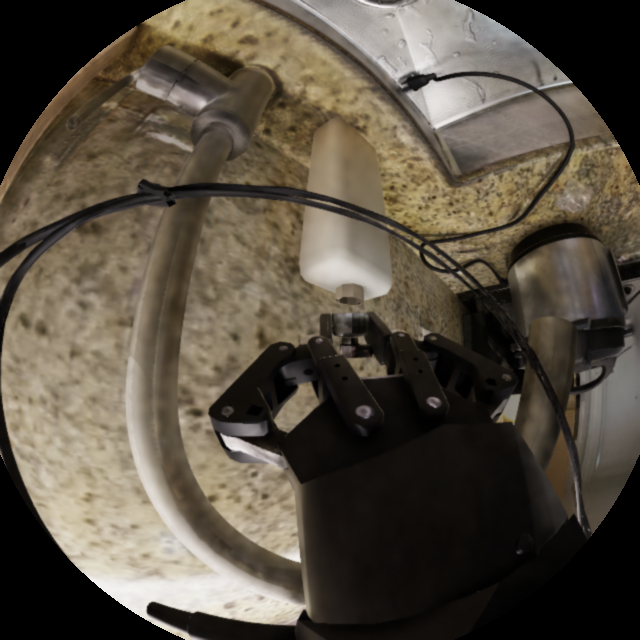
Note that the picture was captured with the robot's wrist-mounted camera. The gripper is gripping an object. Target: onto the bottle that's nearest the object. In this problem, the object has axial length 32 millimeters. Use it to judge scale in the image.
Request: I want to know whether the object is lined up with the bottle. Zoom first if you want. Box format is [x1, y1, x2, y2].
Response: [300, 280, 400, 380]
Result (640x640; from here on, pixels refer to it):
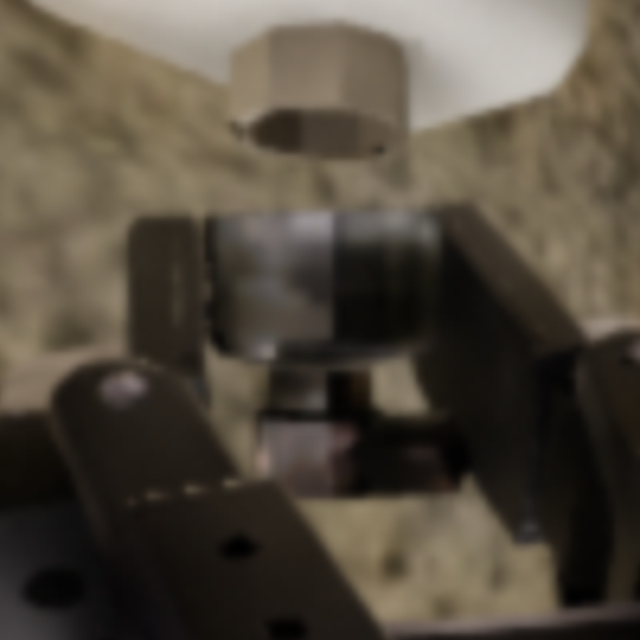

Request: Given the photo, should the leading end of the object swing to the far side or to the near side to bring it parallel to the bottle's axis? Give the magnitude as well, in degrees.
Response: Far side, 18.3 deg

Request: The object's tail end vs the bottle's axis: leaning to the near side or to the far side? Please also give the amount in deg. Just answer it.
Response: Far side, 18.3 deg

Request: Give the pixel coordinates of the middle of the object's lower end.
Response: (321, 206)

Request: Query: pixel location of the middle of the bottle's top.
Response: (319, 133)

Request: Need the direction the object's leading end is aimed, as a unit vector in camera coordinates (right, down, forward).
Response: [0.00, -1.00, -0.06]

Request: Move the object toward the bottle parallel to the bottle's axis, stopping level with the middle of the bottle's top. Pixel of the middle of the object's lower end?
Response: (322, 133)

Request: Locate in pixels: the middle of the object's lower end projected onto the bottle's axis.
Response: (318, 206)
